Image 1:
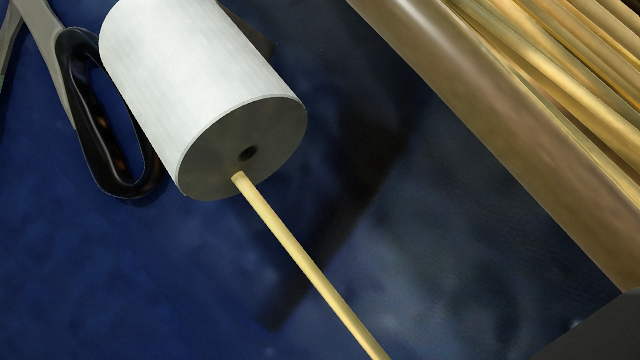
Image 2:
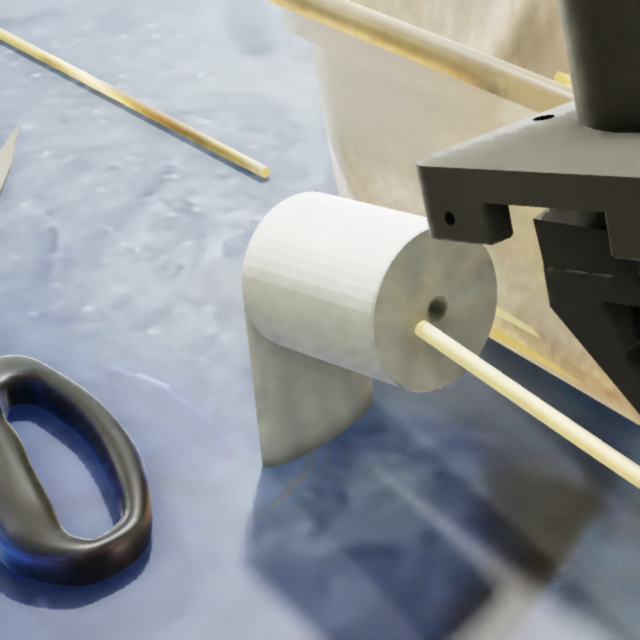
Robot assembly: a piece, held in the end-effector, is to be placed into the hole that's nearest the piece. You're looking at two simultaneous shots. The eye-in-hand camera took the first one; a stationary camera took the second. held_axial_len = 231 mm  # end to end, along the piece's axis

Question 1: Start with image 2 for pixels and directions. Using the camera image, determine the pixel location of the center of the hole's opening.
[437, 308]
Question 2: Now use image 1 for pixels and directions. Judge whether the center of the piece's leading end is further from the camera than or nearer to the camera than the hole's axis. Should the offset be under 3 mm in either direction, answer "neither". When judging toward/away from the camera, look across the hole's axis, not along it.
further
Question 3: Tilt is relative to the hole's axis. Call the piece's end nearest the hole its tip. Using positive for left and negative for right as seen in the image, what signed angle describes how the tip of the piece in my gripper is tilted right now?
4°
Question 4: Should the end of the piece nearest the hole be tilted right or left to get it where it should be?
right
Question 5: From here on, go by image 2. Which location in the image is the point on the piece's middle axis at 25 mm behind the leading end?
[497, 378]
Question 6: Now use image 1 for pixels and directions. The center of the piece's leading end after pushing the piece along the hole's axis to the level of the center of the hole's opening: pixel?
[233, 171]
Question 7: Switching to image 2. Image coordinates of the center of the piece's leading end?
[420, 327]
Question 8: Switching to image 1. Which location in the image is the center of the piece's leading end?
[236, 174]
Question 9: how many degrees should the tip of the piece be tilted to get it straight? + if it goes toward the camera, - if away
-15°
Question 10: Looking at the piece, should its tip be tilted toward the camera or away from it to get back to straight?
away
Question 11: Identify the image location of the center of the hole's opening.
[248, 153]
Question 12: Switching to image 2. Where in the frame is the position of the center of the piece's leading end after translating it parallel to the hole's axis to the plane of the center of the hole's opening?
[416, 326]
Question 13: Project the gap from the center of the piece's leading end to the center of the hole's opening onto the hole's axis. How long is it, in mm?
1.4 mm
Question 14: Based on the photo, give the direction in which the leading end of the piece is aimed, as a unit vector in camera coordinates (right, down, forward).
[-0.64, -0.45, 0.63]
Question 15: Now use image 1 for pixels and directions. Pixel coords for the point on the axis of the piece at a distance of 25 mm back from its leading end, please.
[293, 244]
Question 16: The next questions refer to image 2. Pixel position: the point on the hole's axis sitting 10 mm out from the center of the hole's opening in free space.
[467, 317]
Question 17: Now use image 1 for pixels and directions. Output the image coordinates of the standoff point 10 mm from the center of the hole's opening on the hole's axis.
[267, 180]
